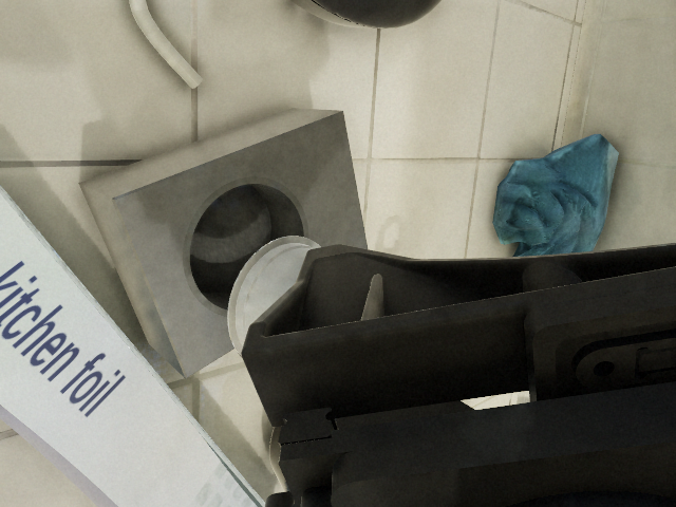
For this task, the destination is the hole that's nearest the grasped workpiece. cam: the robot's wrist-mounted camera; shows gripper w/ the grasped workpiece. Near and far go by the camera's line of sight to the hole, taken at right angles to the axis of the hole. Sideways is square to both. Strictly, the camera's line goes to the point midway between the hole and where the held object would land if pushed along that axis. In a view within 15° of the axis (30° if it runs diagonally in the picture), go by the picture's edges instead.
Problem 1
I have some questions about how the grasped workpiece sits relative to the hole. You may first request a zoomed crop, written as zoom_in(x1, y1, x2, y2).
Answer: zoom_in(130, 130, 440, 440)
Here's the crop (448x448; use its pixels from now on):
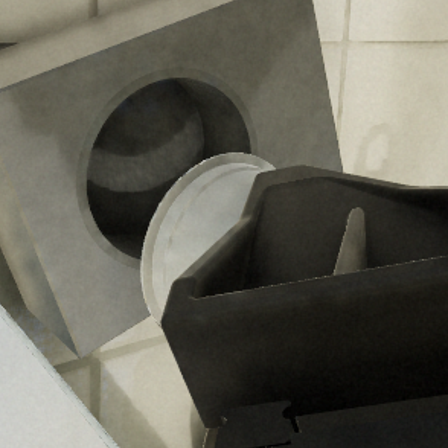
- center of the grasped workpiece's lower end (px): (225, 250)
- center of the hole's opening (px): (175, 171)
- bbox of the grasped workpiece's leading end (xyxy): [140, 152, 296, 344]
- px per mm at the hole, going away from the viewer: 2.8
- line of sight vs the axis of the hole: 35 deg
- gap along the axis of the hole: 36.9 mm
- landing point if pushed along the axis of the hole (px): (153, 212)
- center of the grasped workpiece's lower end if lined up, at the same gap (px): (249, 204)
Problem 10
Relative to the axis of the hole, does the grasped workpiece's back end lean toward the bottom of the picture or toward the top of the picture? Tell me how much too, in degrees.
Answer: 4 deg up
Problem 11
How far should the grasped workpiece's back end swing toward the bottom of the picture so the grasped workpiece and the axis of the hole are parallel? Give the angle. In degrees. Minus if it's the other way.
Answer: 4
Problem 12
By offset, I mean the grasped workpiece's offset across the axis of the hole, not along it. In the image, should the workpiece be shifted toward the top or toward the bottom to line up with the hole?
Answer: Toward the top
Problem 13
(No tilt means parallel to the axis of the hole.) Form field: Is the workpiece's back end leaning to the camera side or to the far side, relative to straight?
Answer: The back end leans 2° to the far side.
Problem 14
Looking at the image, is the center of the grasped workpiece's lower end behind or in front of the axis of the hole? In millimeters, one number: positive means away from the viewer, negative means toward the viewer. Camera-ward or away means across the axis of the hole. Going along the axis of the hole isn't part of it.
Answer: -0.5
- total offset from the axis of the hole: 13.5 mm
